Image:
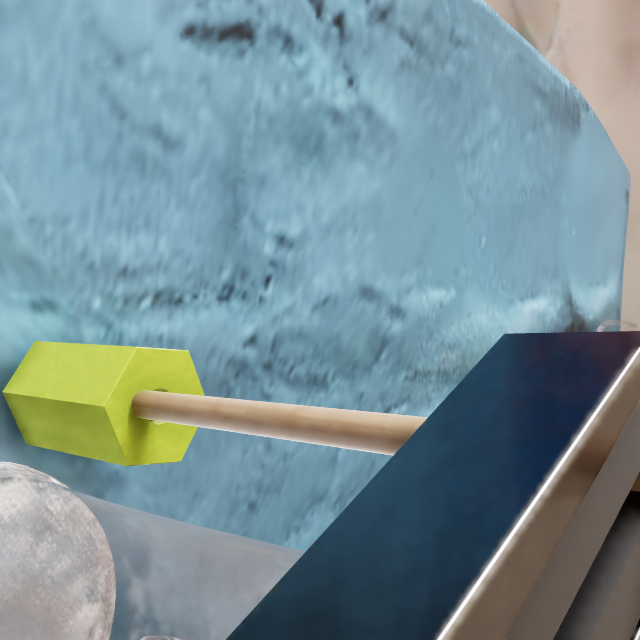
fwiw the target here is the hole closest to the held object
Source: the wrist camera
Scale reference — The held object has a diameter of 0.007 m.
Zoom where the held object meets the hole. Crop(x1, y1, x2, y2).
crop(70, 300, 250, 480)
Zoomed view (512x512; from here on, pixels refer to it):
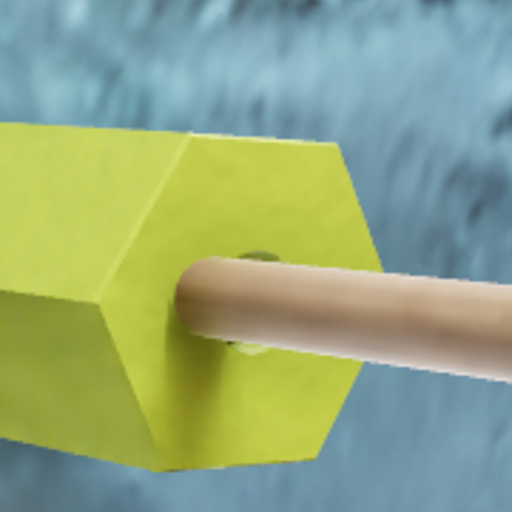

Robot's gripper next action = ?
Swing the held object's back end 9 degrees further from the camera, pivoting on its leading end. Shift the held object 6.1 mm further from the camera. Then push it straight in.

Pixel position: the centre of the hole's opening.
x=255, y=302

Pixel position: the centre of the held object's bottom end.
x=206, y=296

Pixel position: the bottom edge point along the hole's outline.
x=247, y=354

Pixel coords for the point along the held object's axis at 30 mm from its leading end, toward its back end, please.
x=400, y=320

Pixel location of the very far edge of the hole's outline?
x=296, y=307

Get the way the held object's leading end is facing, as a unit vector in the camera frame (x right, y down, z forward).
[-0.67, 0.02, 0.74]

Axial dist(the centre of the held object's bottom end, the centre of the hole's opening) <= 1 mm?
yes

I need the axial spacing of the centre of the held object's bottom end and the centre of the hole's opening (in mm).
0.7 mm

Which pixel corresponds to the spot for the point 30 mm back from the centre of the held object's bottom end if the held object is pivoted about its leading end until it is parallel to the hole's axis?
x=445, y=328
